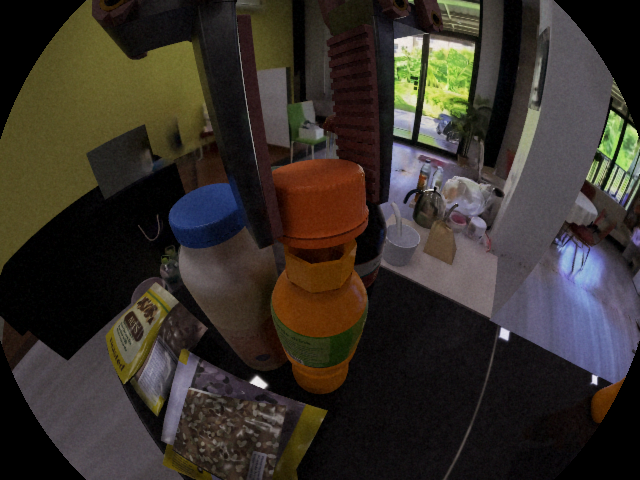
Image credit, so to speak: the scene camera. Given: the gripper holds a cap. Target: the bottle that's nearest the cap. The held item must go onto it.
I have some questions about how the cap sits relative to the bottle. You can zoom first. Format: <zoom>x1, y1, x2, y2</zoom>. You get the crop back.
<zoom>220, 130, 390, 300</zoom>
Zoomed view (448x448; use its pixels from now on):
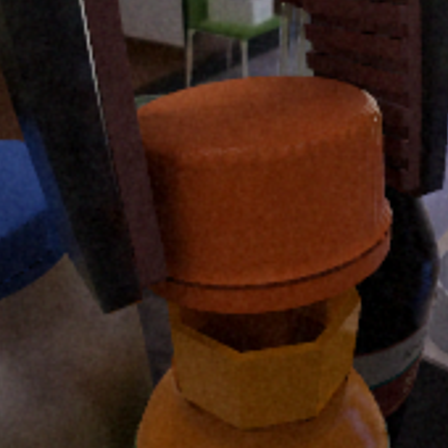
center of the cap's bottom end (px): (261,239)
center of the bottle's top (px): (260,287)
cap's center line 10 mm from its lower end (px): (252,164)
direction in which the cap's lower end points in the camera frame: [0.10, 0.84, 0.54]
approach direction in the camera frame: [0.00, 0.75, 0.67]
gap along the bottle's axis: 7.9 mm
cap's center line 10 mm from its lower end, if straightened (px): (260,169)
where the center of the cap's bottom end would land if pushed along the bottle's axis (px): (261,286)

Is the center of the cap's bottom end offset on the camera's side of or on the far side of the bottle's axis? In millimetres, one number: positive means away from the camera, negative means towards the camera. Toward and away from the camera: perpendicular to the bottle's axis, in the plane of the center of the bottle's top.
0.2

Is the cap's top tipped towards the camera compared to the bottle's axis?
no

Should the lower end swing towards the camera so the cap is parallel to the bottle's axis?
no

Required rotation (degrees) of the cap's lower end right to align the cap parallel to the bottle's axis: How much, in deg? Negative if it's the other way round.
-5
